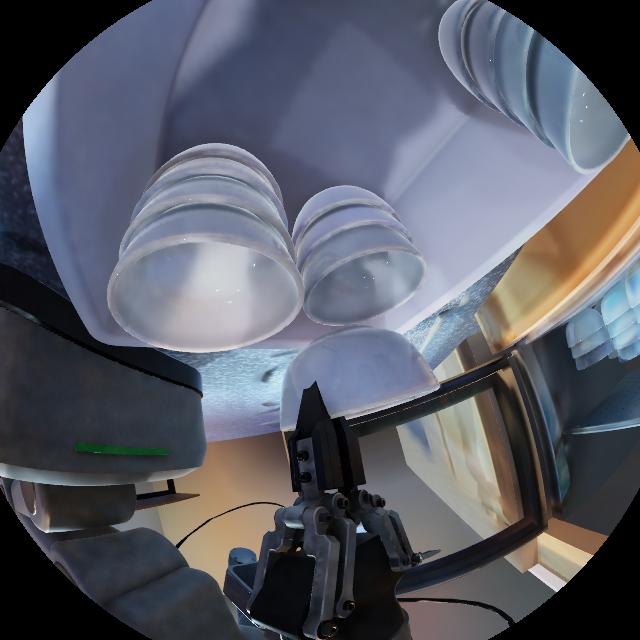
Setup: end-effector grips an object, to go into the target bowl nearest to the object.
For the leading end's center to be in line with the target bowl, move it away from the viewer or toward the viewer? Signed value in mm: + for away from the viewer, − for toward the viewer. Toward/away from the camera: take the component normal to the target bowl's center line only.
11.8

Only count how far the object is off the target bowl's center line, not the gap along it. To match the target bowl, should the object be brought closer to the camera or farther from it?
Farther

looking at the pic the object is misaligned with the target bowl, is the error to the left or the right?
to the left
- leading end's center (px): [342, 342]
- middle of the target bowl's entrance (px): [368, 293]
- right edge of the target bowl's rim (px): [424, 274]
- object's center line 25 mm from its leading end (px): [351, 373]
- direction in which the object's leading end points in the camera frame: [-0.22, -0.88, 0.42]
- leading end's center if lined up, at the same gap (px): [383, 333]
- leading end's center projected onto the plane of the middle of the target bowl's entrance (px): [330, 299]
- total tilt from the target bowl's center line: 2°
